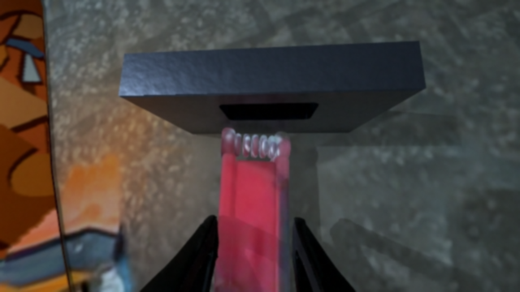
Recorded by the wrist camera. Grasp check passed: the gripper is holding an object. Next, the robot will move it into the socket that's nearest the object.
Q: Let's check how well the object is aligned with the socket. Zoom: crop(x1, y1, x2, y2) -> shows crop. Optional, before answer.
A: crop(110, 40, 360, 290)
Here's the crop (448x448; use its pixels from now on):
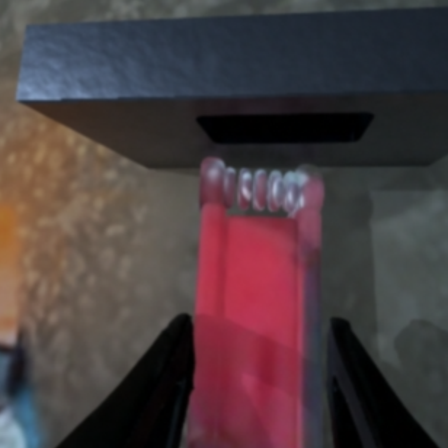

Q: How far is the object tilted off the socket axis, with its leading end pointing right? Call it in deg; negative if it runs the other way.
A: 1

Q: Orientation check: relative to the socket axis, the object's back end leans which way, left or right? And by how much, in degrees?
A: Left, 1°

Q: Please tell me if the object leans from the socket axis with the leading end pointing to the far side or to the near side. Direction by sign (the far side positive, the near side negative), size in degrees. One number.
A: 2

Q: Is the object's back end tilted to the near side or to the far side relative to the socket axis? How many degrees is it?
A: Near side, 2°

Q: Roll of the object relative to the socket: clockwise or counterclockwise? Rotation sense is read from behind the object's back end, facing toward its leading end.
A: Clockwise

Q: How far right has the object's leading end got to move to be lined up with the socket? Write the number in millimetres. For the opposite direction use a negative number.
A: 7.3

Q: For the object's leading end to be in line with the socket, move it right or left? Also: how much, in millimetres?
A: Right, 7.3 mm

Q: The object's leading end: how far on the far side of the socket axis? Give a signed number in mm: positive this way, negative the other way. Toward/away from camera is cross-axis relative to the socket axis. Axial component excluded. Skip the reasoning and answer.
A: 28.6

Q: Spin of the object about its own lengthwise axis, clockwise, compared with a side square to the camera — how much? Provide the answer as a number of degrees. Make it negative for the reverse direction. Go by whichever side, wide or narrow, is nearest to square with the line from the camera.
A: 9

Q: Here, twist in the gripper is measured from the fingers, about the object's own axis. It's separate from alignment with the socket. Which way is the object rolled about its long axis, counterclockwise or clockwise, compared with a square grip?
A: Clockwise
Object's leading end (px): (261, 161)
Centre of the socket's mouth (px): (284, 130)
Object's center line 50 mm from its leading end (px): (256, 305)
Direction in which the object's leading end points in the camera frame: [0.02, -0.98, 0.19]
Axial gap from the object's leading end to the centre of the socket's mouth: 1.8 mm
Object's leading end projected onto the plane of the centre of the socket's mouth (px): (261, 157)
